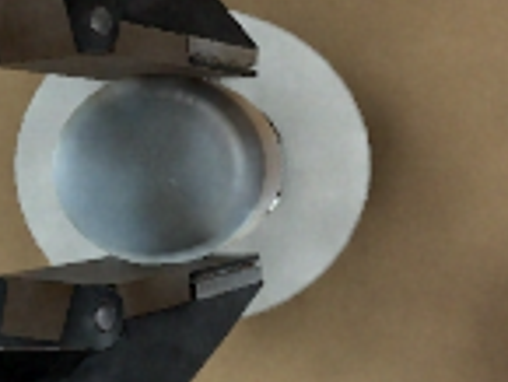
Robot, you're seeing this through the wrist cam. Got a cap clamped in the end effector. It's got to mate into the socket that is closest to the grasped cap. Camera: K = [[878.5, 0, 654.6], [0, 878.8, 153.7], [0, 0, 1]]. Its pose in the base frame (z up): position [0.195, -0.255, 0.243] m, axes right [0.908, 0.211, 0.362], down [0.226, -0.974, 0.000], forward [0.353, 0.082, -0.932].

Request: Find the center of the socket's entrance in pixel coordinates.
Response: (204, 165)
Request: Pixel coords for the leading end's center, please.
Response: (186, 166)
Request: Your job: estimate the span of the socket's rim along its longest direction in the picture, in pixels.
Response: 172
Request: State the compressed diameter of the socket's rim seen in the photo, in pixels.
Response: 153
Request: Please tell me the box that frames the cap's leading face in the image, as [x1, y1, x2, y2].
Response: [86, 78, 281, 255]
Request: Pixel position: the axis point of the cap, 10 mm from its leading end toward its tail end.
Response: (171, 167)
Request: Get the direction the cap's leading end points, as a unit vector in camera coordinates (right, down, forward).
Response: [-0.25, 0.00, 0.97]
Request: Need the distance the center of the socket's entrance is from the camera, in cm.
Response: 21.6 cm
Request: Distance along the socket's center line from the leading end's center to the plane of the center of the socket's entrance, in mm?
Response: Can't tell exactly from nearly end-on: probably 16 to 39 mm. A look from the side would help.
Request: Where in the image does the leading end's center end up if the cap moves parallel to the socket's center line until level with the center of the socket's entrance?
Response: (208, 164)
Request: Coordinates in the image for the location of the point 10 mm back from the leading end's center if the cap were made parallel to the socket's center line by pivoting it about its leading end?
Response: (179, 167)
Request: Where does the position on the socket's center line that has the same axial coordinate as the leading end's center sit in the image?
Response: (181, 168)
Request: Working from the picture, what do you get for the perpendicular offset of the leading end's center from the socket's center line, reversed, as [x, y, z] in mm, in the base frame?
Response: [-0.7, -0.4, 0.0]
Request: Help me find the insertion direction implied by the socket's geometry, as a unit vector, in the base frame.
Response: [0.00, 0.00, -1.00]
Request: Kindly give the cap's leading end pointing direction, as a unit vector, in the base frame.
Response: [0.11, 0.03, -0.99]
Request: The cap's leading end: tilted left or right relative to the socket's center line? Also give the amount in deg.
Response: 7 degrees right
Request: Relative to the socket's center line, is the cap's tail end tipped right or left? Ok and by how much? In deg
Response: 7 degrees left
